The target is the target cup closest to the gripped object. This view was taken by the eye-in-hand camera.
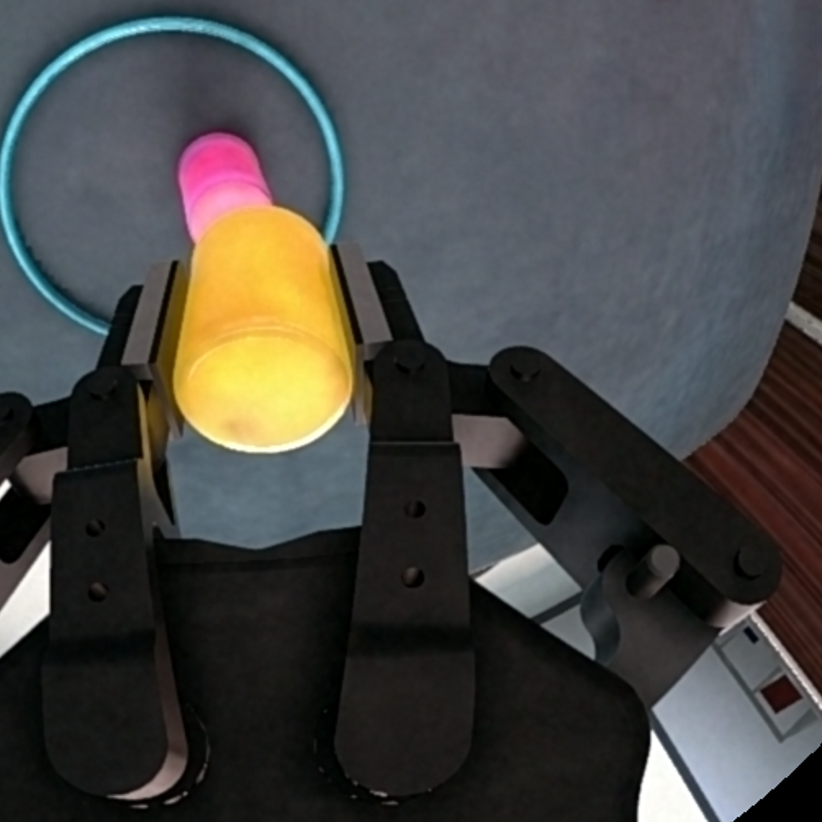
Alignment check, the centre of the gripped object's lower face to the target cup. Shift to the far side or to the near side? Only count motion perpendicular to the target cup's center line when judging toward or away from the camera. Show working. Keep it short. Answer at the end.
Leading end at (260, 269), target cup at (233, 223)
Gap along the axis ≈ 28.4 mm
Pushed straight on, it lands at (246, 228)
Its miss has a component of 8.6 px to the far side
Scale that way ≈ 2.89 px/mm
Offset = 8.6 / 2.89 = 3.0 mm
Final answer: Near side
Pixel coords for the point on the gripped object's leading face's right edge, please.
(327, 252)
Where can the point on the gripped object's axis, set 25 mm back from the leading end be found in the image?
(261, 320)
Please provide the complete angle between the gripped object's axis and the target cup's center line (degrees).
9
